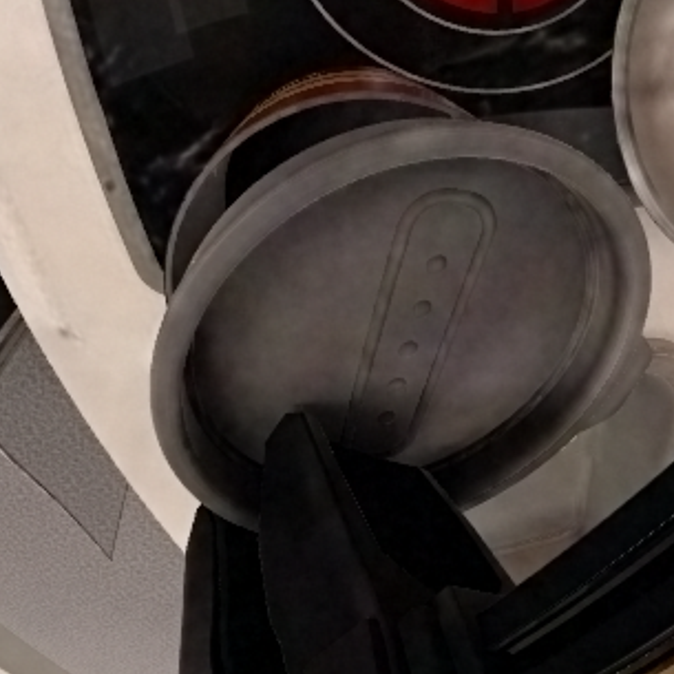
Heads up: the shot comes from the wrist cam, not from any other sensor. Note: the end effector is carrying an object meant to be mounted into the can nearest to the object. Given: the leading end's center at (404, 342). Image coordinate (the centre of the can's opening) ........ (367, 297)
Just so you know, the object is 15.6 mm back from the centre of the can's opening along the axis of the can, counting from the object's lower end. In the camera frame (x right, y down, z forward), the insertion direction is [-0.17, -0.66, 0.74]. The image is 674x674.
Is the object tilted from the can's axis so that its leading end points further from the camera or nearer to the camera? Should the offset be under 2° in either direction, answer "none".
nearer

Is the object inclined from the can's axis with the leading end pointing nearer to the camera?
yes

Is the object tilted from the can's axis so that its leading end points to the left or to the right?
left

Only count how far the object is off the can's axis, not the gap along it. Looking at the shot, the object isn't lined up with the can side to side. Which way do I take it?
Left

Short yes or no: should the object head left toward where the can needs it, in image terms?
Yes

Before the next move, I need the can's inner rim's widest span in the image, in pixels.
384 px

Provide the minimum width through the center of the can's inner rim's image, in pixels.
337 px

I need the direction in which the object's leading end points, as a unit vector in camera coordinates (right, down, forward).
[-0.36, -0.70, 0.61]

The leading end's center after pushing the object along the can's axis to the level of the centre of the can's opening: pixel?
(390, 287)
